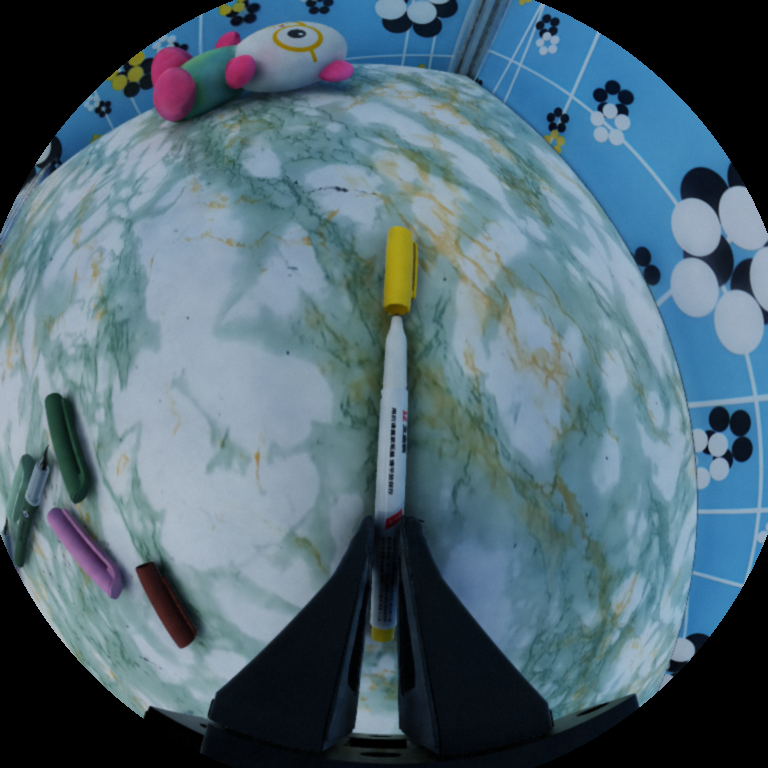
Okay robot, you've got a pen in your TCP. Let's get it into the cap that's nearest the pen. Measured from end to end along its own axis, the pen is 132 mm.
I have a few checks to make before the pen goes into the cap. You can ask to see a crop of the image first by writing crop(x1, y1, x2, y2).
crop(350, 290, 450, 390)
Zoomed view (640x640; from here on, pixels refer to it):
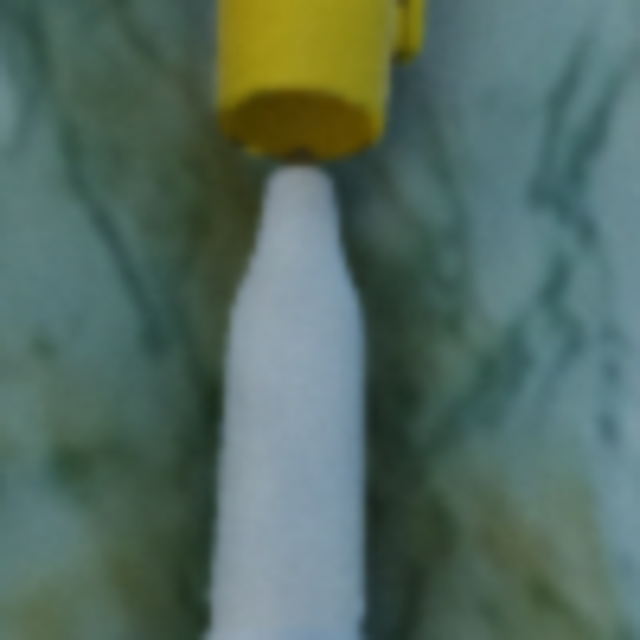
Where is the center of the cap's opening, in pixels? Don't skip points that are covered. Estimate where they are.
[300, 125]
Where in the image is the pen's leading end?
[301, 148]
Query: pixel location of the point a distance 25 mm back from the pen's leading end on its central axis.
[289, 520]
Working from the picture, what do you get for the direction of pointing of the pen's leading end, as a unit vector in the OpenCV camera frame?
[0.04, -0.97, 0.25]
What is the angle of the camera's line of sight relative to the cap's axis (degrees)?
62 degrees
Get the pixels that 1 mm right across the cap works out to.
15.9
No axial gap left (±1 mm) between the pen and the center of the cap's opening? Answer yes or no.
Yes
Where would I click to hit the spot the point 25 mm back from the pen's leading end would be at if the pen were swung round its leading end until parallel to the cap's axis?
[281, 524]
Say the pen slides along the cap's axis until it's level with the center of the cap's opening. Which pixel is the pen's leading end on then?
[301, 140]
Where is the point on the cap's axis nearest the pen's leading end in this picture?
[299, 133]
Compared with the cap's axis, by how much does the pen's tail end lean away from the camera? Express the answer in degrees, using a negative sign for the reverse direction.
-2
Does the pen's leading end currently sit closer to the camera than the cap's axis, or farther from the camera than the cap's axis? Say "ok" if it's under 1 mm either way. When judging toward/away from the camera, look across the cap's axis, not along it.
Farther
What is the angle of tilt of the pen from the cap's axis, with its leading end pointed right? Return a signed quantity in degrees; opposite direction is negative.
-1
